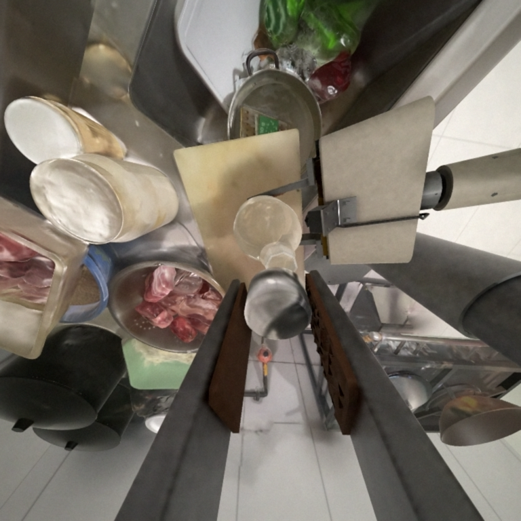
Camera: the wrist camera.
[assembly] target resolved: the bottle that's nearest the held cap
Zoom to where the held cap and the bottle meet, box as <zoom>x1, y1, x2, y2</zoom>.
<zoom>200, 230, 330, 360</zoom>
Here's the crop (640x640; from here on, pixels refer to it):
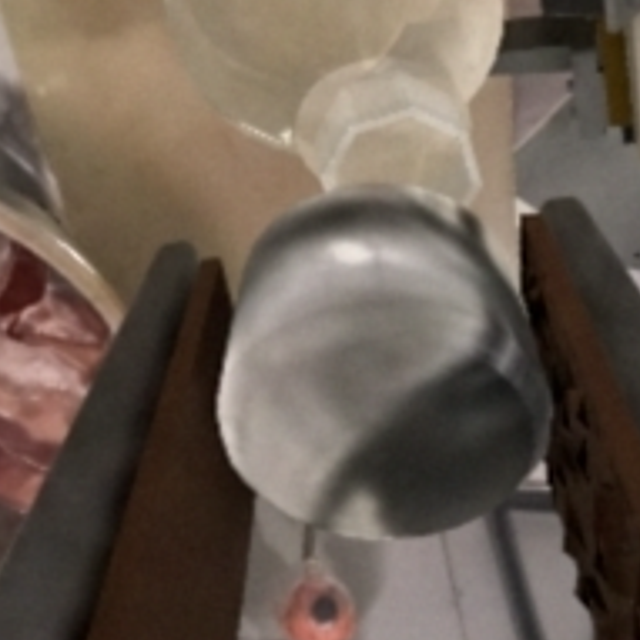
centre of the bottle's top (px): [402, 182]
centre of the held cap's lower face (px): [376, 298]
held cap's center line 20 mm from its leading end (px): [384, 447]
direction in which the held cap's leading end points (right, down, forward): [0.05, -0.49, 0.87]
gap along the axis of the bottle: 34.9 mm
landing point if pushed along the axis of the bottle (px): [348, 160]
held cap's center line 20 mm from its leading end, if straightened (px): [403, 434]
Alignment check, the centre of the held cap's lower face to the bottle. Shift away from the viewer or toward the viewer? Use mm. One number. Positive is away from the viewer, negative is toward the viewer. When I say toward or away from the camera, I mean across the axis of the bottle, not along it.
+6.0
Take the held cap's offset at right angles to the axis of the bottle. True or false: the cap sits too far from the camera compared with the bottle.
False
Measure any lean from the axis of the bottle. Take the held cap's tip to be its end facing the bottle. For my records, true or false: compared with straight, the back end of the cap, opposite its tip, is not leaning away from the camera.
False
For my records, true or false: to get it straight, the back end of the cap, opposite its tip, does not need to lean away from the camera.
True
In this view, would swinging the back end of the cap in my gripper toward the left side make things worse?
Yes
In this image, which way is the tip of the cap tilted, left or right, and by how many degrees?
Right, 6 degrees
